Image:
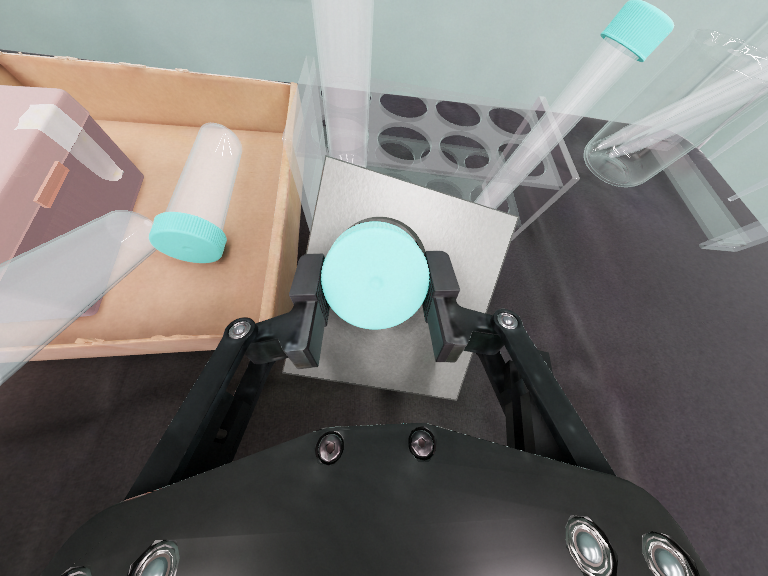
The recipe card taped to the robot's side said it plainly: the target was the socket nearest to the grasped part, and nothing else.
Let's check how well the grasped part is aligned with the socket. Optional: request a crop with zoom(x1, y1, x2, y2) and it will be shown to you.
zoom(310, 140, 510, 340)
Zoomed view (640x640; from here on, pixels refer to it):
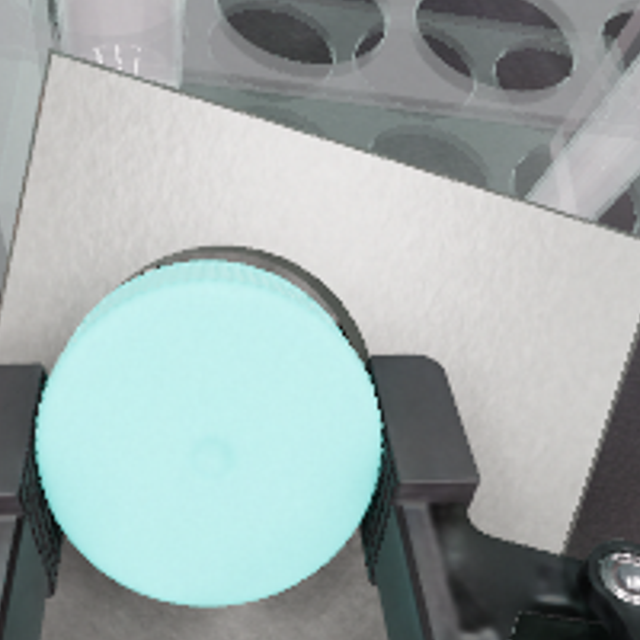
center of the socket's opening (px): (225, 405)
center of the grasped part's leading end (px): (209, 421)
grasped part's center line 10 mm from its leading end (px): (210, 450)
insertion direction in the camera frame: [-0.12, -0.19, 0.97]
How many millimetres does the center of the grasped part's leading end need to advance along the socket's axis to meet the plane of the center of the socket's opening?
Unclear from nearly end-on: roughly 7 to 18 mm. A side view would help.
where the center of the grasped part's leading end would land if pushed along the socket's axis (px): (201, 410)
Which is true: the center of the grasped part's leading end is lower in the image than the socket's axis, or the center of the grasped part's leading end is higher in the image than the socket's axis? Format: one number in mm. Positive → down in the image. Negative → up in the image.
1
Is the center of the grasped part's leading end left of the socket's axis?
yes
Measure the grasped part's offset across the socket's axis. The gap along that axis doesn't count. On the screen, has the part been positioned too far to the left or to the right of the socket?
It has been positioned too far to the left.
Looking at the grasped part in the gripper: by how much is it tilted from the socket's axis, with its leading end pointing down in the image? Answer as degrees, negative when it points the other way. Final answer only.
-10
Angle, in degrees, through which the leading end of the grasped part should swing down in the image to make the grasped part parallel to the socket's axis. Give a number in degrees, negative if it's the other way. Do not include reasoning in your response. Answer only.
10
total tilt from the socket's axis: 11°
